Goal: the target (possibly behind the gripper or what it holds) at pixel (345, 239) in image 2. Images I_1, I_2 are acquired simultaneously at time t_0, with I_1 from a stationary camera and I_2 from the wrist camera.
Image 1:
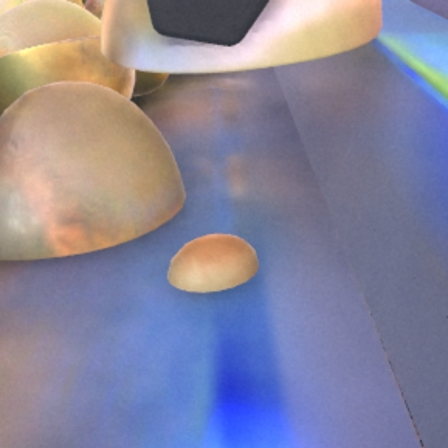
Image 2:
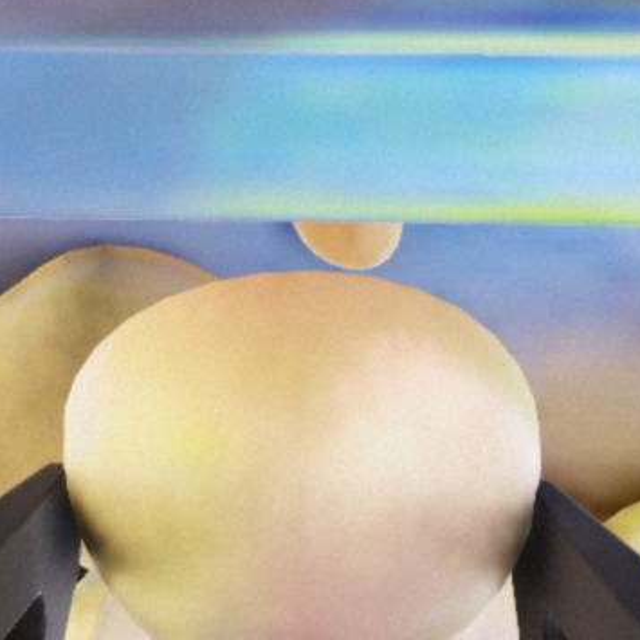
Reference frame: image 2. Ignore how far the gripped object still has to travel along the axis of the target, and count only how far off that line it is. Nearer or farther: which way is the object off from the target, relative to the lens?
Nearer
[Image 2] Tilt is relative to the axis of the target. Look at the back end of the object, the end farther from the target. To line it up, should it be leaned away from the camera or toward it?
Toward it
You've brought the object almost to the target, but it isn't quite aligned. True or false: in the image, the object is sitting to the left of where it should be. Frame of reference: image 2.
True
